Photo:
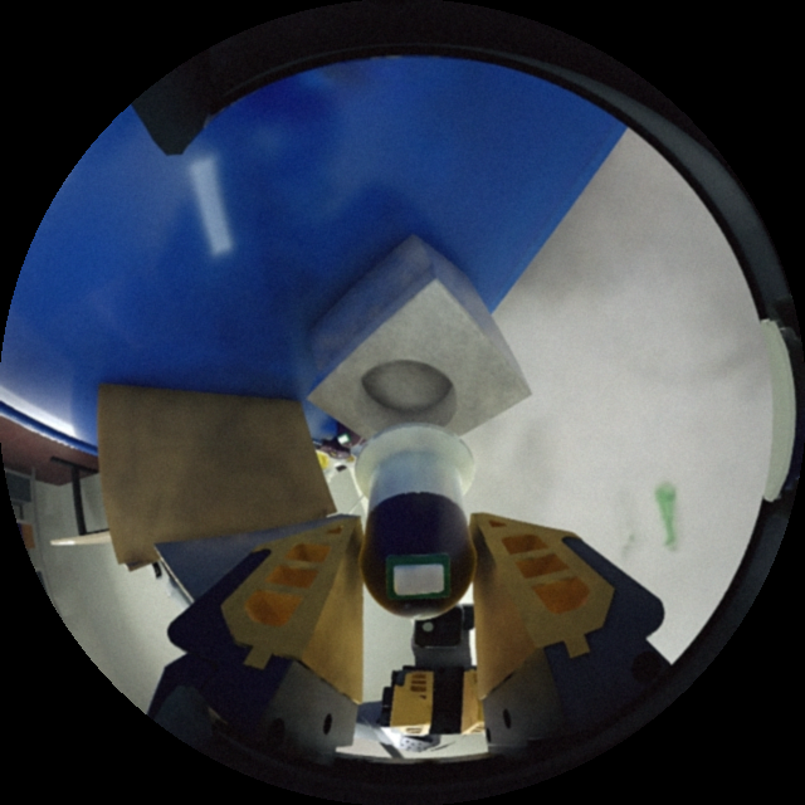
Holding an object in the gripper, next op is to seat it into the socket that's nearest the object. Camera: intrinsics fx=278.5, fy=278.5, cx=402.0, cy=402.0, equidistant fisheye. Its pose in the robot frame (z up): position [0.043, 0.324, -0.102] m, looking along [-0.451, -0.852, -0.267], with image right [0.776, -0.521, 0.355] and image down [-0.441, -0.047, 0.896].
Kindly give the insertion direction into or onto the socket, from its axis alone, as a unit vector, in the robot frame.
[0.00, -0.63, -0.77]
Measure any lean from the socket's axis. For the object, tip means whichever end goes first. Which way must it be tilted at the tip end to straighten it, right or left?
right
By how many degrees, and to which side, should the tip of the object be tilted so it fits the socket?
2° to the right
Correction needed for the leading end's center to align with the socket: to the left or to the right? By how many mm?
left, 6 mm
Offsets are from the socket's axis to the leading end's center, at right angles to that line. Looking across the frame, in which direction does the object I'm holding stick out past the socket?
To the right.
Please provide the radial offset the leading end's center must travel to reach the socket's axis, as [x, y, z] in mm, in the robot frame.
[0.2, 7.3, -6.0]
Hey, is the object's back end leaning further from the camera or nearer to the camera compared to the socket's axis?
nearer
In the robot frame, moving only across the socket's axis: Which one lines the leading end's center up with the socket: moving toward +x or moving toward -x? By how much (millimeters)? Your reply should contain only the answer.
0 mm
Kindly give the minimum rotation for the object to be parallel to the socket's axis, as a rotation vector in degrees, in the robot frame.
[11, -9, 8]
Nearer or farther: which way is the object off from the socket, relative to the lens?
Farther
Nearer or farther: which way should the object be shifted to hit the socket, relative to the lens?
Nearer
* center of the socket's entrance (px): (404, 404)
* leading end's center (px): (414, 473)
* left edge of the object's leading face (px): (355, 470)
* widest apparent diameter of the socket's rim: 105 px
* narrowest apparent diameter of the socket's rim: 78 px
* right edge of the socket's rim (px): (457, 406)
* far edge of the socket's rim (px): (403, 438)
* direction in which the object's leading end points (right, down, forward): [0.01, -0.43, 0.90]
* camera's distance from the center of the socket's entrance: 13.1 cm
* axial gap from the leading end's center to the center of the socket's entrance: 34 mm
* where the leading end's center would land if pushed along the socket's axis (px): (416, 415)
